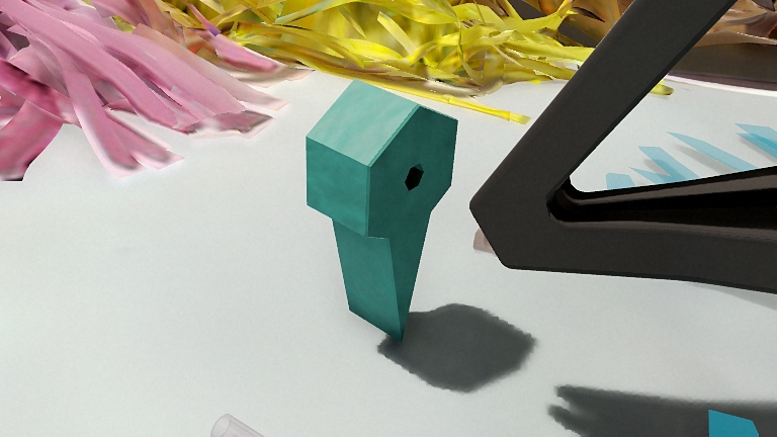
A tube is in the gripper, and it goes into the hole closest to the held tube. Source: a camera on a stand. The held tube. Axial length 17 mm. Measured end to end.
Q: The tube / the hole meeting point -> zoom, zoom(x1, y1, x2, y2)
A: zoom(350, 120, 490, 260)
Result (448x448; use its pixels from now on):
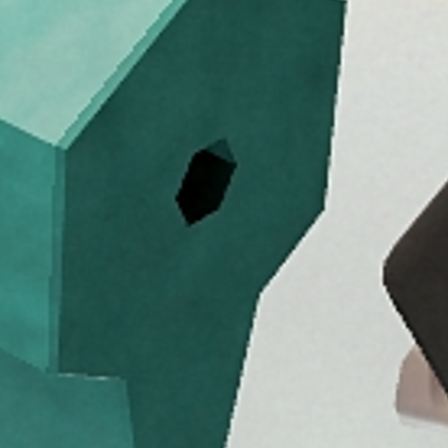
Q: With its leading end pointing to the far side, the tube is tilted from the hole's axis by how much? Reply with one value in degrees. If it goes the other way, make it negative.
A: -8
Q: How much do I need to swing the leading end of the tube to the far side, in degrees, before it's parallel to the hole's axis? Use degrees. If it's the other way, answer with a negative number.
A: 8
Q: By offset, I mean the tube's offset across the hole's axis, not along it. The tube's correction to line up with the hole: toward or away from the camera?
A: Toward
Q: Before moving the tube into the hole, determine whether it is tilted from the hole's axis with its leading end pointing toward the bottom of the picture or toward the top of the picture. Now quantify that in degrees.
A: Down, 15 degrees
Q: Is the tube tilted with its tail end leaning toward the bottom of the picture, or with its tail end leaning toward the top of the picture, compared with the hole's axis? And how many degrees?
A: Up, 15 degrees
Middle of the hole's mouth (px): (206, 182)
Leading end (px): (408, 383)
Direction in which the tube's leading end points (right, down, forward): [-0.90, -0.17, 0.41]
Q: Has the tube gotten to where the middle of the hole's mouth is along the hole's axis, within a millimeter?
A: No
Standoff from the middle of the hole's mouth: 16.3 mm
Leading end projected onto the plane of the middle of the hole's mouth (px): (195, 277)
